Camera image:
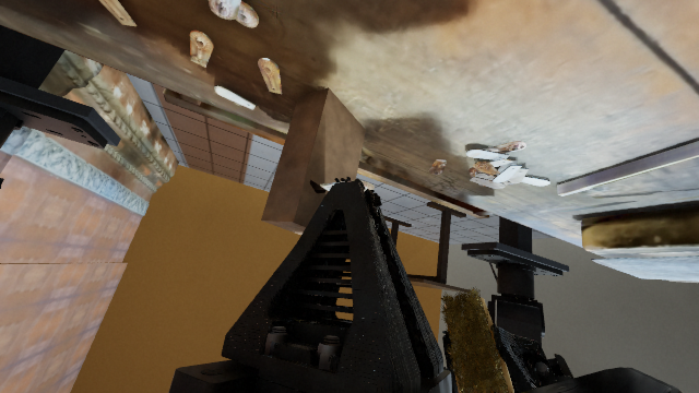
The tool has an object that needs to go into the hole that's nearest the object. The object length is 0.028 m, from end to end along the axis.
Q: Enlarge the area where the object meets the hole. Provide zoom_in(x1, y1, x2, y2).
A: zoom_in(270, 90, 410, 230)
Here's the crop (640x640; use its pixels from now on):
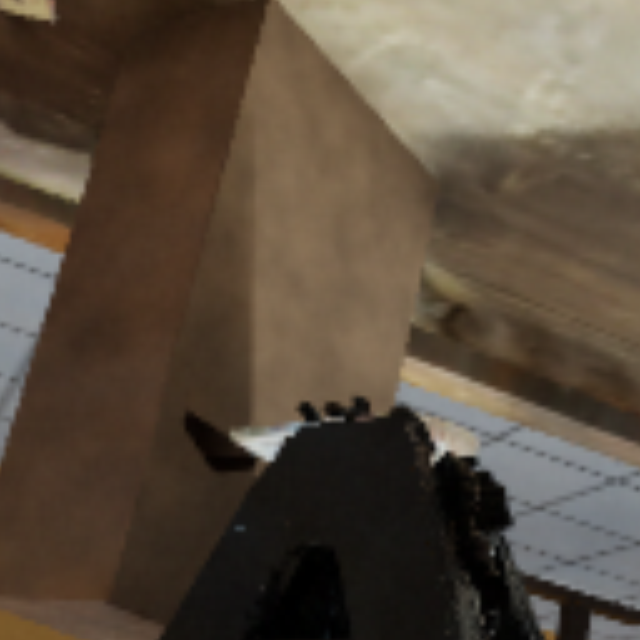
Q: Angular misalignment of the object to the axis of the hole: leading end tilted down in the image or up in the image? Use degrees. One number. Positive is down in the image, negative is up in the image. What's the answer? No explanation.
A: 0
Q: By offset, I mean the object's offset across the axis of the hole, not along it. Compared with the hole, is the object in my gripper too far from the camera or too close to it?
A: It's too close to the camera.
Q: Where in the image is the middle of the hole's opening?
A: [219, 451]
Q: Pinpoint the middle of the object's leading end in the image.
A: [252, 448]
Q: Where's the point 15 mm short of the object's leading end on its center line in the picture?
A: [362, 443]
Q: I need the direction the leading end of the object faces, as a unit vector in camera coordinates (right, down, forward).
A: [-0.83, 0.02, 0.56]
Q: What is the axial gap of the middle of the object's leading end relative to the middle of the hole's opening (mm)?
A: 12.5
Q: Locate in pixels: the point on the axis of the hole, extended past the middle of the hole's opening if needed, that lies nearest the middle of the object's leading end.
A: [298, 448]
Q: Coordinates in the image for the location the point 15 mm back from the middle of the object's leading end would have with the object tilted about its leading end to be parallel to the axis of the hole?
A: [362, 443]
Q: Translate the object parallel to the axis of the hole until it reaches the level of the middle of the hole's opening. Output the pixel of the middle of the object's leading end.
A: [171, 452]
